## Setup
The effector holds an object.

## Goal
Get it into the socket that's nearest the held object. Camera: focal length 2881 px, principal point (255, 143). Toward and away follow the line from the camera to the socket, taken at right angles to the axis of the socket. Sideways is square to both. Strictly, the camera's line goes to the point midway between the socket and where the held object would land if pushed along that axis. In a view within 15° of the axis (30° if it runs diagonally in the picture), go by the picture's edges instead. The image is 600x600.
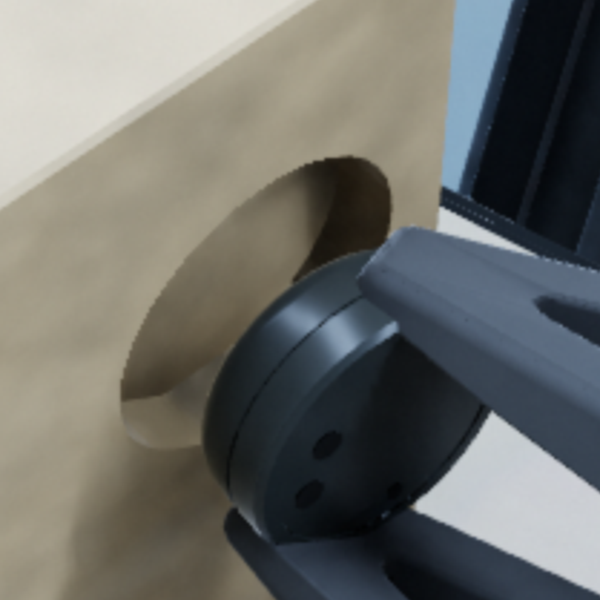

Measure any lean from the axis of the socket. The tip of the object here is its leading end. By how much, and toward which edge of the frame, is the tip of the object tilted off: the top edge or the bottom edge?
3° toward the top edge

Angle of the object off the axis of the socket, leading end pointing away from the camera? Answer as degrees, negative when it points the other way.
5

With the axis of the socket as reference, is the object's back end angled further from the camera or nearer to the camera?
Nearer
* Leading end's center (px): (304, 349)
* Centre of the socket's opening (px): (259, 307)
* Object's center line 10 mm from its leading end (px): (369, 416)
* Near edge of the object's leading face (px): (252, 301)
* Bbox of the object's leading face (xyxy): [195, 240, 410, 454]
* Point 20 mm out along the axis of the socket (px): (403, 437)
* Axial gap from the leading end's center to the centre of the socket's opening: 6.3 mm
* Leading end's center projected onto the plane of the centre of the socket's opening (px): (260, 309)
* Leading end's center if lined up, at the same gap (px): (304, 347)
